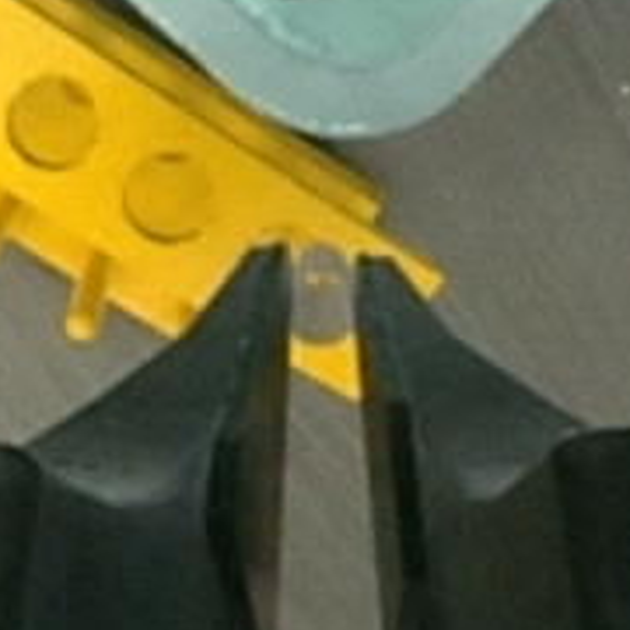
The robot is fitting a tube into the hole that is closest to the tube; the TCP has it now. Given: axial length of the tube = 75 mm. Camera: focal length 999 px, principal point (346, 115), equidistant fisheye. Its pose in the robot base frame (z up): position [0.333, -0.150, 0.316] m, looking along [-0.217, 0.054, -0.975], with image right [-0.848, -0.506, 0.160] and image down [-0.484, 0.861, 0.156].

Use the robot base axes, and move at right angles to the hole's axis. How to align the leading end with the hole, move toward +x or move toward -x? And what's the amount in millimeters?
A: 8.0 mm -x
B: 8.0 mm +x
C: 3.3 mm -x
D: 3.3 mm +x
D
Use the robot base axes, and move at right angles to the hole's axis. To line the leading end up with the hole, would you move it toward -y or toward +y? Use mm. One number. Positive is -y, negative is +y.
-8.2
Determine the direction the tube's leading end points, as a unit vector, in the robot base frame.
[-0.24, 0.13, -0.96]
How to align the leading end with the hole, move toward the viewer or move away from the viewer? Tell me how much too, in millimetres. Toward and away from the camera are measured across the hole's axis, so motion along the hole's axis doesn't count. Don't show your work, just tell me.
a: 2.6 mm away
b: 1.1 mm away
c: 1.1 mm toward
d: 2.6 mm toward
a
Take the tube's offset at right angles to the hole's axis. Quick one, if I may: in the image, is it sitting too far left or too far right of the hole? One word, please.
right
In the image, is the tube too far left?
No
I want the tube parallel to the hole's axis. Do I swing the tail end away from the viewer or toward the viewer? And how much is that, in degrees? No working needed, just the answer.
15.2° away
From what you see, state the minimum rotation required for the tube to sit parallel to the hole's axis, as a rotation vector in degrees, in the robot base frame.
[-7, -14, 0]
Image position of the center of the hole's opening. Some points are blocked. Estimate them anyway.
(284, 270)
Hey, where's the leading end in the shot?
(322, 267)
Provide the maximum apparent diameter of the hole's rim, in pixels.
92
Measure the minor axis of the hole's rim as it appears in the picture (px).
86
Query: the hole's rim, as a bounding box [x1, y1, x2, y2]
[238, 226, 329, 312]
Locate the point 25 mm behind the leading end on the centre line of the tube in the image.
(321, 277)
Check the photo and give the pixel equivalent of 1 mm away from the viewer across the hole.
4.0
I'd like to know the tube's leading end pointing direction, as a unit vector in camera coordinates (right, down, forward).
[-0.02, 0.07, 1.00]
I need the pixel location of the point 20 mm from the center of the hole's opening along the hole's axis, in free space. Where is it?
(293, 298)
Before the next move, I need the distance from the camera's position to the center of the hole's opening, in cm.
23.7 cm
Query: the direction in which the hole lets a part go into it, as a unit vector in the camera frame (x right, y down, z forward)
[-0.16, -0.16, 0.97]
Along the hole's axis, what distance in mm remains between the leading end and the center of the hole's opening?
Can't tell exactly from this far: probably 8 to 33 mm. A closer look would help.
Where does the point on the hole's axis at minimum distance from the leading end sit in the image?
(291, 291)
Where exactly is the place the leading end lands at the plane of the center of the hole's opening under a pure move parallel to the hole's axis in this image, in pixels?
(313, 247)
